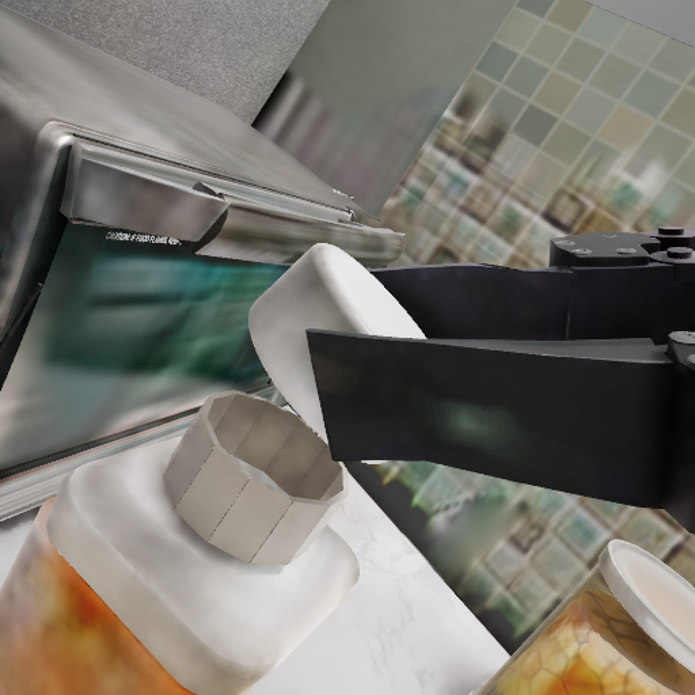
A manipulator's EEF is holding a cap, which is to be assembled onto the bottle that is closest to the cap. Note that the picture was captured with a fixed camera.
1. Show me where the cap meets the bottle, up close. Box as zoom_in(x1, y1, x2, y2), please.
zoom_in(140, 210, 520, 590)
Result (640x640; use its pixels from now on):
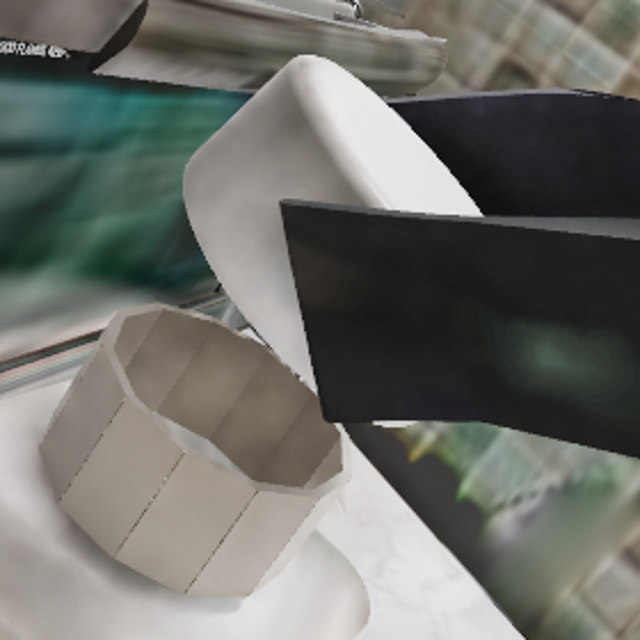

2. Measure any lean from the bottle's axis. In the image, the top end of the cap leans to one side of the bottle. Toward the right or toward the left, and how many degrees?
Toward the right, 15°

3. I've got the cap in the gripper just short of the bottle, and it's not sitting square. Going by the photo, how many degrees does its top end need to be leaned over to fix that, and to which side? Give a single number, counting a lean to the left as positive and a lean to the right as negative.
15°

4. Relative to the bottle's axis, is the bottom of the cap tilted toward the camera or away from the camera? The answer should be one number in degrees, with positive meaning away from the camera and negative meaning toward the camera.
0

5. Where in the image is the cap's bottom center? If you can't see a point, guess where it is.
[302, 290]

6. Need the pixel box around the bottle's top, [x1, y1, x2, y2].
[103, 303, 352, 496]

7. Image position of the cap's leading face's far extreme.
[331, 247]

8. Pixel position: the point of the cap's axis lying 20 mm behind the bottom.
[422, 188]

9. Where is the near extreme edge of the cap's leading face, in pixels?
[262, 348]

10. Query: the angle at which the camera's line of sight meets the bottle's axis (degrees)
63 degrees

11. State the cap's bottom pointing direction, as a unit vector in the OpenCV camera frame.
[-0.73, 0.62, 0.27]

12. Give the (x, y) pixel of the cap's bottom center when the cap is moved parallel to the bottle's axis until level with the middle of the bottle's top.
[232, 393]
